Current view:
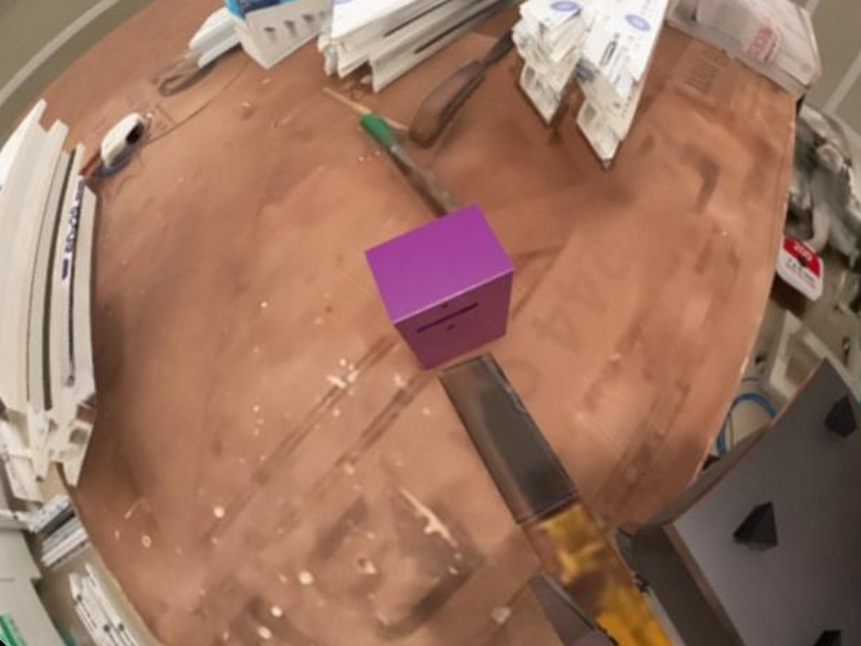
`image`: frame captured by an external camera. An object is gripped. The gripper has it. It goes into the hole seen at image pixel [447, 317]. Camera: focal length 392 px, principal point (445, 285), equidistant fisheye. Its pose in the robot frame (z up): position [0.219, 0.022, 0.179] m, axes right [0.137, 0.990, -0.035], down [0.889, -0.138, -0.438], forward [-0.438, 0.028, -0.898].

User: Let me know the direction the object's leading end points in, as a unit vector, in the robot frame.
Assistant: [-0.91, -0.30, -0.27]
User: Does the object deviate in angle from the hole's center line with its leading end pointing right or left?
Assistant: left
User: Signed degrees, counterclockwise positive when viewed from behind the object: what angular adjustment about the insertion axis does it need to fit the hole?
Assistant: +16
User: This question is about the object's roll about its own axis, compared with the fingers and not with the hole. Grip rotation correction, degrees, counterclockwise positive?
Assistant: +7°
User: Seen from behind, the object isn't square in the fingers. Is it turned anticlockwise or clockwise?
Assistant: clockwise
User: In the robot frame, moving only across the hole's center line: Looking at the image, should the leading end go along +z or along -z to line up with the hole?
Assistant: +z
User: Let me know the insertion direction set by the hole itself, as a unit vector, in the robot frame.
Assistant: [-0.96, -0.27, 0.00]
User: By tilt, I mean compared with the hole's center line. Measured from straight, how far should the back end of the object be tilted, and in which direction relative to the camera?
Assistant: 16°, away from the camera
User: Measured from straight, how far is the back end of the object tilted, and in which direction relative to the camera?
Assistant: 16°, toward the camera
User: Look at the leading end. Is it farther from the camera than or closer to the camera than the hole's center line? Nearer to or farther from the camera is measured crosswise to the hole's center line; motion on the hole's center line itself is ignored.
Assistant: farther
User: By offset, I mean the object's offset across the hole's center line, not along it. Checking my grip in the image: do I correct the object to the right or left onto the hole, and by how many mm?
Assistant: Right, 1.7 mm
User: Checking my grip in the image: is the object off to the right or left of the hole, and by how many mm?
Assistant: Left, 1.7 mm
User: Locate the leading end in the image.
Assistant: (463, 362)
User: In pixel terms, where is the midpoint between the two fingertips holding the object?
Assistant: (589, 571)
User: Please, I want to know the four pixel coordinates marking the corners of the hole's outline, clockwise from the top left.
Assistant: (415, 330), (478, 302), (478, 305), (417, 332)
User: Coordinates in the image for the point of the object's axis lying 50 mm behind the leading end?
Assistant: (530, 476)
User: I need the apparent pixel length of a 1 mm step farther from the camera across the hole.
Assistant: 0.9
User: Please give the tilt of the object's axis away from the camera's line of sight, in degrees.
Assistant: 61°
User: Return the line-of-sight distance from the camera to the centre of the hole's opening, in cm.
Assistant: 14.6 cm
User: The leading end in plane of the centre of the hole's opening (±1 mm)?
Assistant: no
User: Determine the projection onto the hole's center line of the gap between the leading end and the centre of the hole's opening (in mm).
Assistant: 16.0 mm
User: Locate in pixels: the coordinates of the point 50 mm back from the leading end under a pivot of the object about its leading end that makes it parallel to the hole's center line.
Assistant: (520, 482)
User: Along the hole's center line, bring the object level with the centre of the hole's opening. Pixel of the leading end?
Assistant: (446, 326)
